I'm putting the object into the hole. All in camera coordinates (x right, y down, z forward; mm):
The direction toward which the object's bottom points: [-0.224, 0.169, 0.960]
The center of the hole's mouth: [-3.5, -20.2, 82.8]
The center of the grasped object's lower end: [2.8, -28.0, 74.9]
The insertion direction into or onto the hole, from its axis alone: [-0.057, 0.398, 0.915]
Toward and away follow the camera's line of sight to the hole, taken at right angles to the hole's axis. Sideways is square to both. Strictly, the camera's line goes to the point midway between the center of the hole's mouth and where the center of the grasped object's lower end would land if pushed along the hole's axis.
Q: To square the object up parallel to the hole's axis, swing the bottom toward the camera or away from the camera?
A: toward
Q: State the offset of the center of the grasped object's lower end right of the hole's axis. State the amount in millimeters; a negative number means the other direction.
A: 5.5
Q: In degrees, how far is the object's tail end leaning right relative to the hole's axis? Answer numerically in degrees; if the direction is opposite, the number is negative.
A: 11
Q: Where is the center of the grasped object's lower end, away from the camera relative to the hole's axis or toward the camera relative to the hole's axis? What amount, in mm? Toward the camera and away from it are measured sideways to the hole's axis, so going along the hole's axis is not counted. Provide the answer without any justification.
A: away, 4.4 mm
